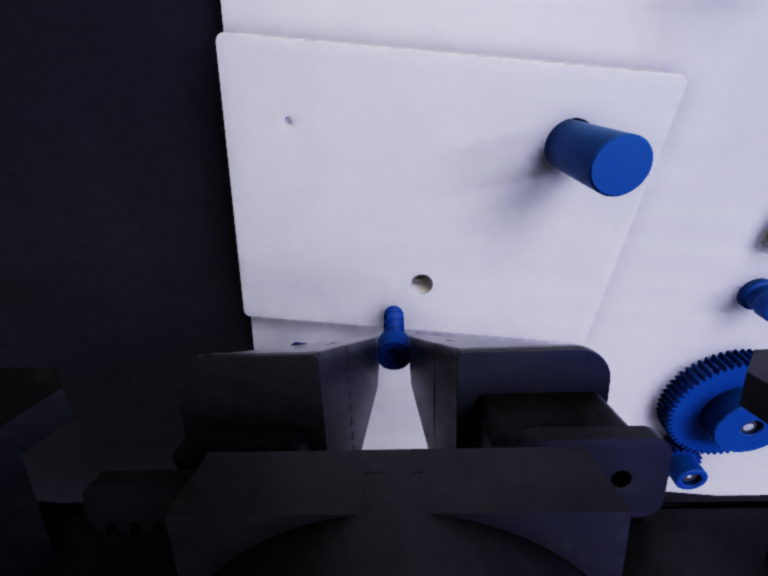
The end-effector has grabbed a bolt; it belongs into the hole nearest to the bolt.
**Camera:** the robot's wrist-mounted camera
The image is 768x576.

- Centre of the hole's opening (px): (421,284)
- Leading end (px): (393,313)
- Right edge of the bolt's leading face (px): (403,313)
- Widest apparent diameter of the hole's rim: 22 px
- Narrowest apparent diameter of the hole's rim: 19 px
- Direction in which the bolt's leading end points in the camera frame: [0.02, -0.47, 0.88]
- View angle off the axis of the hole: 28 degrees
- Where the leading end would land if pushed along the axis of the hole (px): (393,309)
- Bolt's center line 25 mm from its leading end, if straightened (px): (393,350)
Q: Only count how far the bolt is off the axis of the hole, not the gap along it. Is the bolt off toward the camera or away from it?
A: away
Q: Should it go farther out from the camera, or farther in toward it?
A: Farther in toward the camera, 11.3 mm.
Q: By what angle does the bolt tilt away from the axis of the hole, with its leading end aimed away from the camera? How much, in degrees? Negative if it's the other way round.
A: 0
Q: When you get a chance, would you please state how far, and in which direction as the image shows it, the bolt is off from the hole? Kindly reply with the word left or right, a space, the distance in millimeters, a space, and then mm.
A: left 12.0 mm
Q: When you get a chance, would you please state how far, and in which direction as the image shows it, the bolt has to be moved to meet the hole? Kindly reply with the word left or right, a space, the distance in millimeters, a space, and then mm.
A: right 12.0 mm
